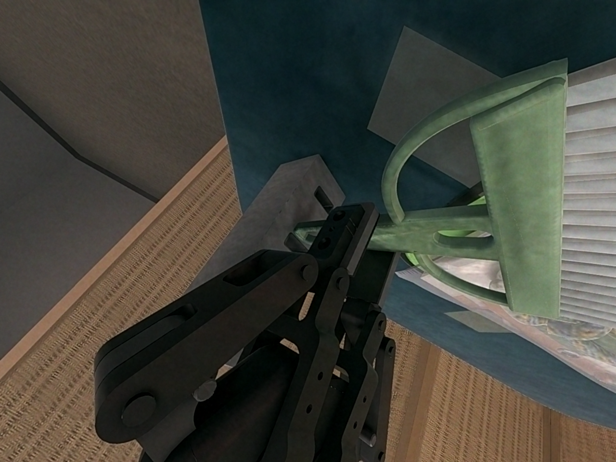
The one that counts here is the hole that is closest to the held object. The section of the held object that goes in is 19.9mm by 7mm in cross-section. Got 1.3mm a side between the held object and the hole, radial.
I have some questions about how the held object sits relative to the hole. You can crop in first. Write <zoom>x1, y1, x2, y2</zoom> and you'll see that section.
<zoom>240, 180, 340, 280</zoom>
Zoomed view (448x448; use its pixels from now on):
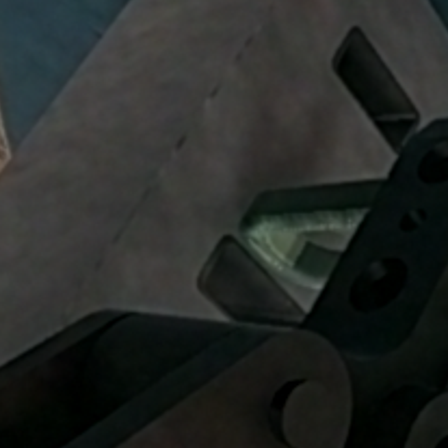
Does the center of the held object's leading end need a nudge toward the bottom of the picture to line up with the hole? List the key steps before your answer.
Leading end at (259, 237), hole at (256, 303)
Gap along the axis ≈ 0.2 mm
Pushed straight in, it lands at (258, 237)
Its miss has a component of 65.7 px toward the top of the picture
Scale that way ≈ 6.17 px/mm
Offset = 65.7 / 6.17 = 10.6 mm
Answer: Yes
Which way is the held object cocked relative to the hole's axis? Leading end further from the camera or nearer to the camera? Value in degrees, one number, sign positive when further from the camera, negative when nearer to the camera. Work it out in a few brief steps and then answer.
If it were straight, the held object would be seen about 43° from end-on
It's seen about 42° from end-on
Its back end leans 43 - 42 = 1° nearer to the camera, so its leading end points further from the camera
Answer: 1
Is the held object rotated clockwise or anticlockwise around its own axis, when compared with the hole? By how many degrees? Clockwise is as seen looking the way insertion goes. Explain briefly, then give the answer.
Across its leading end, its midline runs from (248, 254) to (269, 220)
Matched to the hole, that would run from (249, 254) to (269, 220)
So it's rolled about 0°
Answer: 0 degrees
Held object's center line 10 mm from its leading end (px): (302, 238)
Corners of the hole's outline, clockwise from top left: (230, 237), (306, 318), (281, 365), (200, 286)
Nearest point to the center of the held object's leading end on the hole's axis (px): (257, 303)
